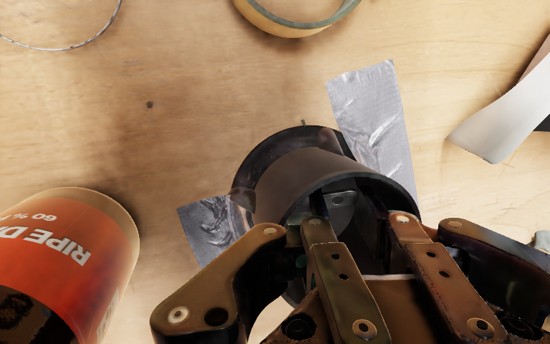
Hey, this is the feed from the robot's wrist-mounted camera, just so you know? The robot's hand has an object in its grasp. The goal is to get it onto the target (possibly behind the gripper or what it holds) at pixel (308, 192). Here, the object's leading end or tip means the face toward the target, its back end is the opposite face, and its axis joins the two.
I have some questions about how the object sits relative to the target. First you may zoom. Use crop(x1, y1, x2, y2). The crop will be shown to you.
crop(270, 140, 370, 240)
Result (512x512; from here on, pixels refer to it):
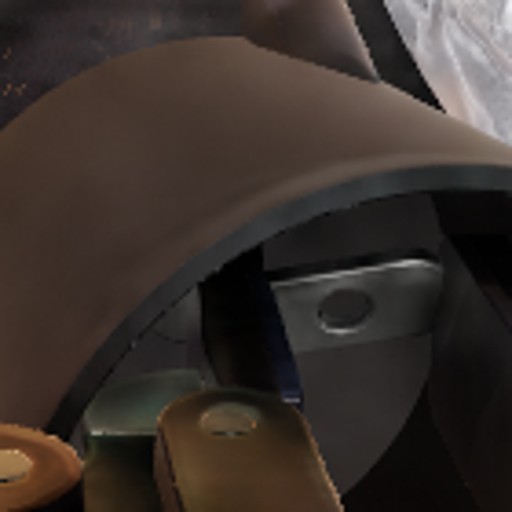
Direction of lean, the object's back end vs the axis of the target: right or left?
left
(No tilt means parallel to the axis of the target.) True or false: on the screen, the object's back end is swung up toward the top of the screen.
False
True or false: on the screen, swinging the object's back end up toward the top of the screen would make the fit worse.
False
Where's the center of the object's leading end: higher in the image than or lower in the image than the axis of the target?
higher
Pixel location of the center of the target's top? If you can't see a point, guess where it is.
(196, 271)
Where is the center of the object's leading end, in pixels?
(340, 295)
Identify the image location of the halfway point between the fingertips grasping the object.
(340, 318)
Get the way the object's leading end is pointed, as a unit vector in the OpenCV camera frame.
[0.00, -0.47, 0.88]
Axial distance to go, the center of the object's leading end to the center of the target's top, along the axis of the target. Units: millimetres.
33.8 mm
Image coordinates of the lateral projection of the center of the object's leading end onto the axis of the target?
(292, 366)
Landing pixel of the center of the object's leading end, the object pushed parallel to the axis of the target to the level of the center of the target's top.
(236, 211)
